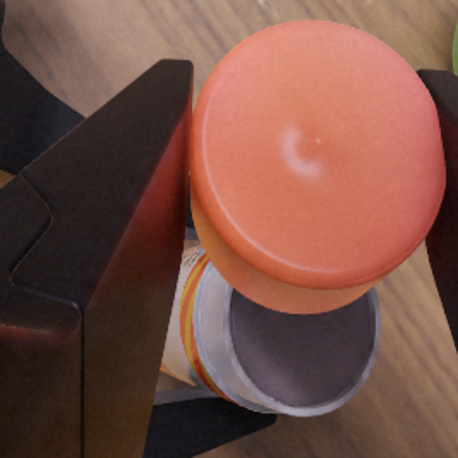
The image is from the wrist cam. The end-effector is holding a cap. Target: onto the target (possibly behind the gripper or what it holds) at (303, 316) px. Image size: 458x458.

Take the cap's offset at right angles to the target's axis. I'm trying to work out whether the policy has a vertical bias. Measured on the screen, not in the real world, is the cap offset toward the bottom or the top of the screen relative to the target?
Top
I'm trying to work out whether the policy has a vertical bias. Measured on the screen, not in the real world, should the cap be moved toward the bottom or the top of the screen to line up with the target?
Bottom
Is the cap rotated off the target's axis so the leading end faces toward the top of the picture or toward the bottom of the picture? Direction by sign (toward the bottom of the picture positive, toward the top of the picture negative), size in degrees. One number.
6
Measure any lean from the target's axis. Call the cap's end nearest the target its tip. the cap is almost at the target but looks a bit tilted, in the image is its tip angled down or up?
its tip is angled down.
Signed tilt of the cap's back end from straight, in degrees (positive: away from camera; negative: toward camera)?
-11°
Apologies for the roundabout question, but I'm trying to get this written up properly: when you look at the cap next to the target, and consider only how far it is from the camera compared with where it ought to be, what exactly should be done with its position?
Move it farther from the camera
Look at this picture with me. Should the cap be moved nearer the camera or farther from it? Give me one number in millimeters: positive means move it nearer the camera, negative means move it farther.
-6.9 mm
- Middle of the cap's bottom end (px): (298, 190)
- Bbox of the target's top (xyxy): [223, 226, 381, 416]
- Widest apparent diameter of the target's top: 192 px
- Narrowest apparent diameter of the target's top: 159 px
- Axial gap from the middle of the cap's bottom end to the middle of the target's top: 28.4 mm
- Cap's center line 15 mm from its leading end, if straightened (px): (336, 175)
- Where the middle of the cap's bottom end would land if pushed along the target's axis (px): (245, 210)
